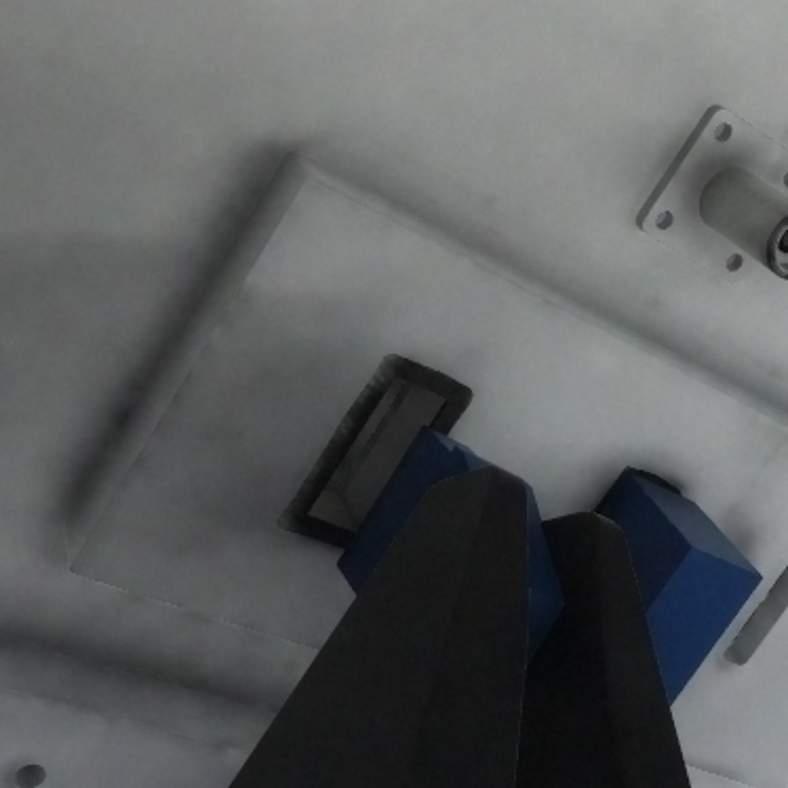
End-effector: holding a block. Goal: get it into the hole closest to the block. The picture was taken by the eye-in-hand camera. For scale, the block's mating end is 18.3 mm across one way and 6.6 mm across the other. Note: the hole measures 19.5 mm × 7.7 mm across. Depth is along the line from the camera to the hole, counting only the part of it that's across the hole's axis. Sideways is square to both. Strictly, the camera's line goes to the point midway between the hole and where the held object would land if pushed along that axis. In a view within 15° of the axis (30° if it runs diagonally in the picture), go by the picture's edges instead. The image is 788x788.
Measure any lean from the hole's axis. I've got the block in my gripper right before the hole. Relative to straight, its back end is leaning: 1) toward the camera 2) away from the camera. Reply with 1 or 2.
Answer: 1

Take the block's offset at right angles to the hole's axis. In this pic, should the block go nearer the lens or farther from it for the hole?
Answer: Nearer

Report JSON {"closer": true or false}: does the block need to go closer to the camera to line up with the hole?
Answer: {"closer": true}

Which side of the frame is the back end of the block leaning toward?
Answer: Right

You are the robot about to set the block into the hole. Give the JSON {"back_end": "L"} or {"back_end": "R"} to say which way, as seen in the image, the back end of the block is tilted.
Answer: {"back_end": "R"}

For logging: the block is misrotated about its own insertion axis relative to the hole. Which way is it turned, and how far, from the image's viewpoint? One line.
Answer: clockwise 3 degrees

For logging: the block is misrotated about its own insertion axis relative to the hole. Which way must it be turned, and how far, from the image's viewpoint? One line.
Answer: counterclockwise 3 degrees
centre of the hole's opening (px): x=378, y=458
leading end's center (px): x=402, y=505
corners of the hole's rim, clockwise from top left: x=396, y=375, x=450, y=400, x=360, y=537, x=305, y=517
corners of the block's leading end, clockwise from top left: x=423, y=423, x=468, y=446, x=382, y=584, x=335, y=564
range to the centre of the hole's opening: 14.3 cm
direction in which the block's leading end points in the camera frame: [-0.39, -0.27, 0.88]
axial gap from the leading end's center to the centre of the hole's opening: 4 mm
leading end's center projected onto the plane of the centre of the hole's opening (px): x=391, y=485
